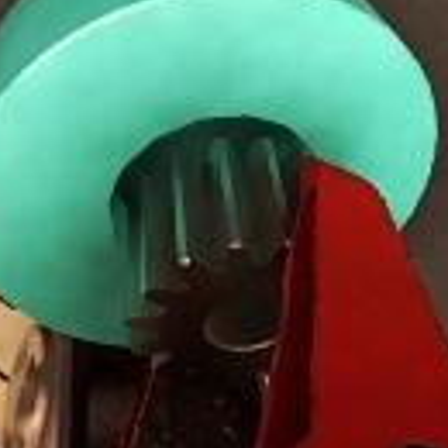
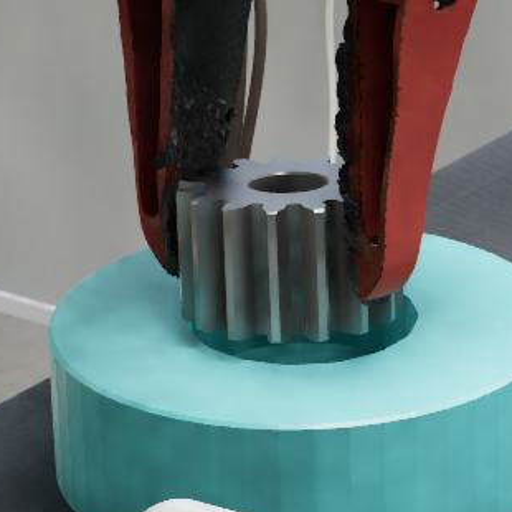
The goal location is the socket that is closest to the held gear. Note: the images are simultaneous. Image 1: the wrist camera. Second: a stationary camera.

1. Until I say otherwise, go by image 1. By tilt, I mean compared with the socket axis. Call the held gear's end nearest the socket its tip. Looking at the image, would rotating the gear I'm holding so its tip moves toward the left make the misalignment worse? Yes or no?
No

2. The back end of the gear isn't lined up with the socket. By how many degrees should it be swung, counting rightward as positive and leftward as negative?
+7°

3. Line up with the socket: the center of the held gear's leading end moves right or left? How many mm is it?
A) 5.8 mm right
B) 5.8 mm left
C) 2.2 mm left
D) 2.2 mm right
C

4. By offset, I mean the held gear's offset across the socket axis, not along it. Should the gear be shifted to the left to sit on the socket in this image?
Yes

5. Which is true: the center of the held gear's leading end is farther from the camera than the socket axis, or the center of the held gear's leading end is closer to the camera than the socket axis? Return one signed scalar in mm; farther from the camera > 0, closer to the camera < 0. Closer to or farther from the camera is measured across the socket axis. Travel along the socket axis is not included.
2.1

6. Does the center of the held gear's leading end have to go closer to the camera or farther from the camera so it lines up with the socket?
closer

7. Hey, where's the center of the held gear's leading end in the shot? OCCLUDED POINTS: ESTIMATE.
[232, 213]

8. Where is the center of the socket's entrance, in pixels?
[217, 201]

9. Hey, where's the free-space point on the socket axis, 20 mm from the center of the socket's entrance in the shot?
[240, 280]

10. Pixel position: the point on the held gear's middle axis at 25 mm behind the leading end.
[249, 322]

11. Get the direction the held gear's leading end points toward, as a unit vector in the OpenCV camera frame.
[-0.13, -0.58, 0.81]

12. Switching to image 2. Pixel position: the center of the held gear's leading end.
[292, 310]

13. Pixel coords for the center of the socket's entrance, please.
[303, 317]

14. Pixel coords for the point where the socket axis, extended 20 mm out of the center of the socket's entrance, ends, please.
[300, 220]

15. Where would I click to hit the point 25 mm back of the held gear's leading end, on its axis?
[287, 184]

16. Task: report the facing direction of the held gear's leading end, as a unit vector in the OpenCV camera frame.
[0.03, 0.95, 0.31]

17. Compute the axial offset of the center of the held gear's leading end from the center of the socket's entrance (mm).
2.4 mm

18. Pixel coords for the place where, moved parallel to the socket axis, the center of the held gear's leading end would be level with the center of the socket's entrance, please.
[292, 322]

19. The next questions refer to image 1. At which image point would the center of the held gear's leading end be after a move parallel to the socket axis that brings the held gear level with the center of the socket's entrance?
[229, 204]

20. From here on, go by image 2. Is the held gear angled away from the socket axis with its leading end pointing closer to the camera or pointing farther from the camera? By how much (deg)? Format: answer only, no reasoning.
closer, 7°

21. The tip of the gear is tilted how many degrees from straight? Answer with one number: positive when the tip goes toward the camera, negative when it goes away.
+7°
